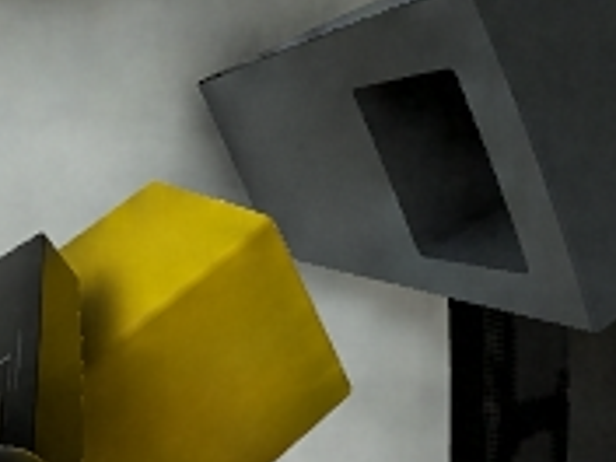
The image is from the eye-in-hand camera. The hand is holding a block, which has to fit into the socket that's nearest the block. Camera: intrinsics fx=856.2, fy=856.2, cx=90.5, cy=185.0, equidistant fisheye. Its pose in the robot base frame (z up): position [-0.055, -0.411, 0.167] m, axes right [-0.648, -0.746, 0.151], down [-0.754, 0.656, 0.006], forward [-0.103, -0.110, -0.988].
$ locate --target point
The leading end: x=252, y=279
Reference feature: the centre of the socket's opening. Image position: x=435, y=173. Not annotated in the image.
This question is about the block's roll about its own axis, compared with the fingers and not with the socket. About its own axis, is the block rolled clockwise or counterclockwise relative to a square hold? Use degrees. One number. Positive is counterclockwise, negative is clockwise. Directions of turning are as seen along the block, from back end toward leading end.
-1
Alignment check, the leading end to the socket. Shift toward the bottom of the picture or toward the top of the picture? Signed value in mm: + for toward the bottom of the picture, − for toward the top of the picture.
-0.5
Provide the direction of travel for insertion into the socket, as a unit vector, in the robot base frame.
[-0.26, -0.96, 0.00]
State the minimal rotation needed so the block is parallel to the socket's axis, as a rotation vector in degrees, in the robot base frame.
[-7, 2, -9]
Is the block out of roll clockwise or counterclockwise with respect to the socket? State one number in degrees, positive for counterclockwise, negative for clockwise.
-14
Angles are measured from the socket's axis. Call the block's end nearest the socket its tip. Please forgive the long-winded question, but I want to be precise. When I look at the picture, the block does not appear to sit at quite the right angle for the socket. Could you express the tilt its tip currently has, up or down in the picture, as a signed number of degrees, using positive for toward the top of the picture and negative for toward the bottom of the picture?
+11°
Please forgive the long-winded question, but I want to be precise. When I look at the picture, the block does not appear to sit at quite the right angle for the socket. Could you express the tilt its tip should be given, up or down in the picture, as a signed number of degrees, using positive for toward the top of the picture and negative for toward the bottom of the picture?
-11°
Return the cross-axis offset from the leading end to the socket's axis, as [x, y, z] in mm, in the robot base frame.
[0.5, -0.1, -0.1]
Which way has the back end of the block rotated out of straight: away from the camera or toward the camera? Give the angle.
Toward the camera, 5°
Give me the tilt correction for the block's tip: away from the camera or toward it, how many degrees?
Toward the camera, 5°
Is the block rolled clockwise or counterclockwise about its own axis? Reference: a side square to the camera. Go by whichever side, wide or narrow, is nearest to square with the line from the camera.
Clockwise
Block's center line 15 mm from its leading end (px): x=158, y=355
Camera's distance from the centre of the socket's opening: 11.6 cm
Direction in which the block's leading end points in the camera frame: [0.79, -0.57, 0.25]
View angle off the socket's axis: 61°
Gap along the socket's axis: 29.1 mm
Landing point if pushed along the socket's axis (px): x=437, y=177
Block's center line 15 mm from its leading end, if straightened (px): x=144, y=336
